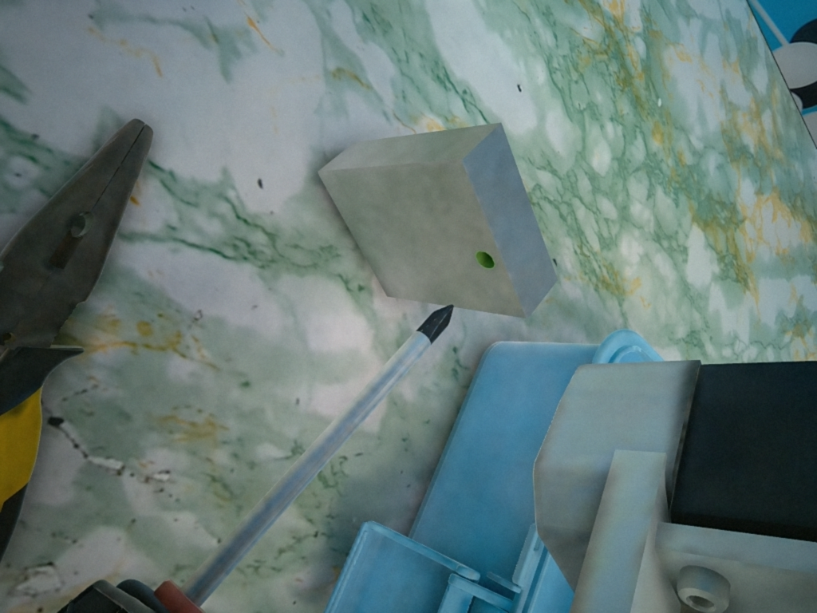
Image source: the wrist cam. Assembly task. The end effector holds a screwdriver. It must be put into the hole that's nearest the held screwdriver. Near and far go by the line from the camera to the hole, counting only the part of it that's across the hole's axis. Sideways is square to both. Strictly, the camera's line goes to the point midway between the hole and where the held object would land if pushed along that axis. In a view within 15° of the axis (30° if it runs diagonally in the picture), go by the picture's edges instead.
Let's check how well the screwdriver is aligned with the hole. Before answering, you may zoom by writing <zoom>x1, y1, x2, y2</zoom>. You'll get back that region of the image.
<zoom>360, 220, 520, 380</zoom>
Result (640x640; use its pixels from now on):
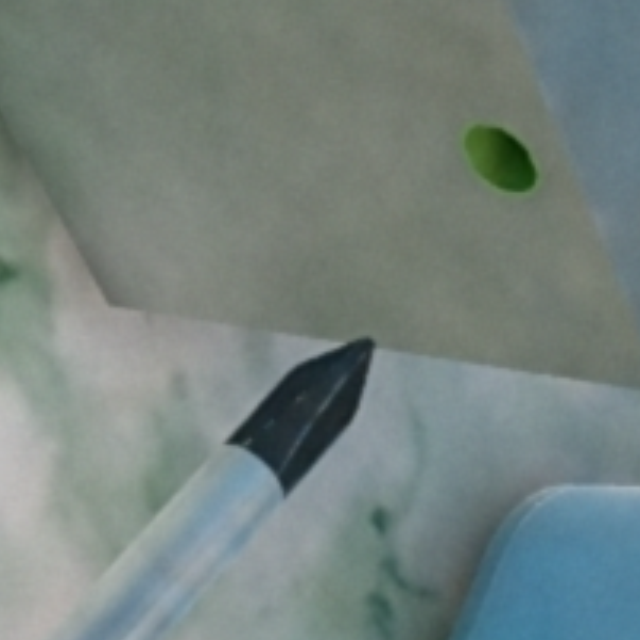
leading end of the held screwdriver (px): (369, 341)
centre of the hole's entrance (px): (500, 159)
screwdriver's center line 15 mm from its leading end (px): (250, 475)
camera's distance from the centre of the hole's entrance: 19.2 cm
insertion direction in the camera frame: [0.60, -0.65, 0.47]
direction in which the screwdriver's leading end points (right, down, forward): [0.61, -0.63, 0.48]
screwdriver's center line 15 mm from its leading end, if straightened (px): (251, 477)
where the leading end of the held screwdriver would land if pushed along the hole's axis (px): (534, 154)
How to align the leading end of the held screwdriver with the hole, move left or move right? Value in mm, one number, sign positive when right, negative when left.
-2
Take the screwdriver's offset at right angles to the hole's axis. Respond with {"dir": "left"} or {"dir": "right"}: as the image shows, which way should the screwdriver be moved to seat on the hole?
{"dir": "left"}
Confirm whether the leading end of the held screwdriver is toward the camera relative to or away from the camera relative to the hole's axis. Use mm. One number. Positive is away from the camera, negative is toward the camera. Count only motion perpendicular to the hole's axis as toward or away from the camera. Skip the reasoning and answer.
-3
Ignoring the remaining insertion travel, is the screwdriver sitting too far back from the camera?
No.
